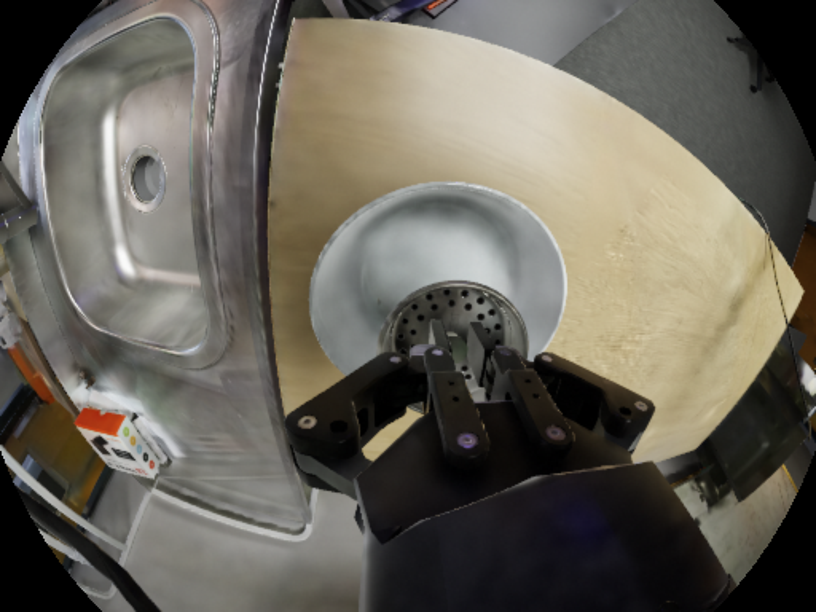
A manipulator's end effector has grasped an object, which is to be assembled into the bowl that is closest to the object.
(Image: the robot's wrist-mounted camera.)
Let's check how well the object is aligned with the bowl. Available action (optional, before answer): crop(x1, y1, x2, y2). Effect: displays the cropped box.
crop(200, 60, 600, 460)
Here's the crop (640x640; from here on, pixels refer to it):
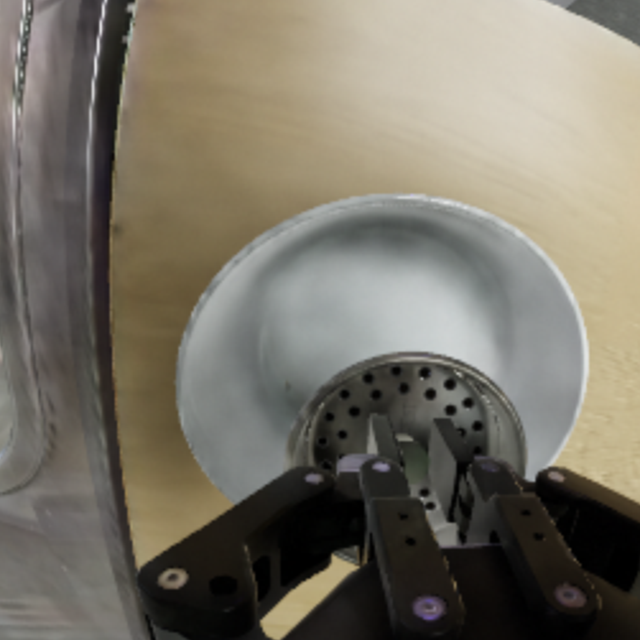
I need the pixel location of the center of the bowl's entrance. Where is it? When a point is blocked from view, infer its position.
(391, 413)
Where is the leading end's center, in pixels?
(401, 445)
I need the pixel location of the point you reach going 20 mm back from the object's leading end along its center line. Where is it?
(406, 471)
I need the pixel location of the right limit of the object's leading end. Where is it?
(487, 426)
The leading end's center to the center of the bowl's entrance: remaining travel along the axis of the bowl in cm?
2.57 cm
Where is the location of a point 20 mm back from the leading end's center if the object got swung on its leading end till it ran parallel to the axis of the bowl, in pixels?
(409, 482)
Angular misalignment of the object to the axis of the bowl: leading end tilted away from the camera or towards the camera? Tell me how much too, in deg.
Away, 13.0°
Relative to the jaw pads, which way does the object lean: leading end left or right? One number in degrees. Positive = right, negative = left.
2.8
